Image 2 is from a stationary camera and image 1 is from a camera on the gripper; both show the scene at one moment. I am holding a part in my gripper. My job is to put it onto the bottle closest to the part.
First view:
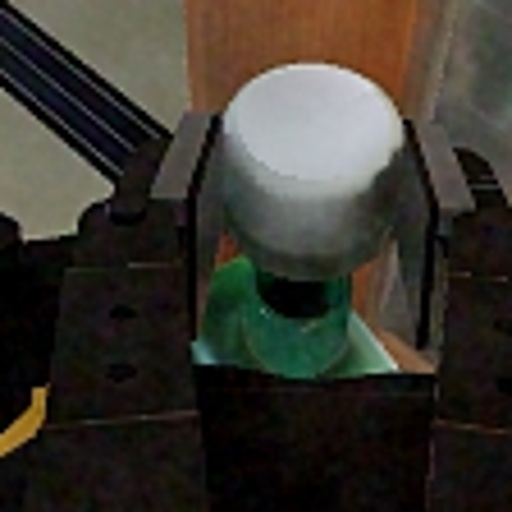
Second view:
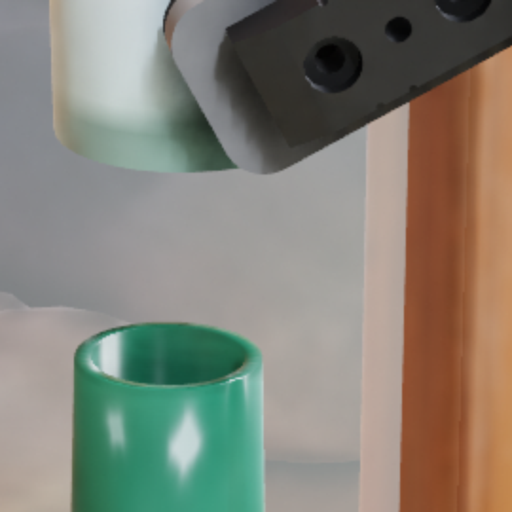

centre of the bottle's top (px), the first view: (300, 280)
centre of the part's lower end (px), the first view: (308, 209)
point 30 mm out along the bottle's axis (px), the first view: (308, 193)
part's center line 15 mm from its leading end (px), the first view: (311, 155)
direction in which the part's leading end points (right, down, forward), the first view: [-0.03, 0.69, 0.72]
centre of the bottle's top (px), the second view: (168, 356)
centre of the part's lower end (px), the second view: (189, 124)
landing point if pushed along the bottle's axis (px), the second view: (187, 354)
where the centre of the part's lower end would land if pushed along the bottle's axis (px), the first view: (301, 290)

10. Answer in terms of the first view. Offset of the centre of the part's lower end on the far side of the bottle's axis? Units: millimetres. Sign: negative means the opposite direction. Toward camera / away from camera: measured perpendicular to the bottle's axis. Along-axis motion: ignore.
-2.3

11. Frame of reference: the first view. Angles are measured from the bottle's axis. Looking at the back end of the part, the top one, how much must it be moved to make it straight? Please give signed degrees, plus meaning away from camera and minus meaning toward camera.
-1.6°

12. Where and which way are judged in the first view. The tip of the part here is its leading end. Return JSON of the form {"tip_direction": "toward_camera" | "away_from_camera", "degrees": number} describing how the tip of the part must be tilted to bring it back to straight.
{"tip_direction": "away_from_camera", "degrees": 1.6}

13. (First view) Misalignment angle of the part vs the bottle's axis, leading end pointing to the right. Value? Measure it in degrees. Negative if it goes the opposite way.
1.0

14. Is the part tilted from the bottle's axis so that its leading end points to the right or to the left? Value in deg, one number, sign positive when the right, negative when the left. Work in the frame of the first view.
1.0
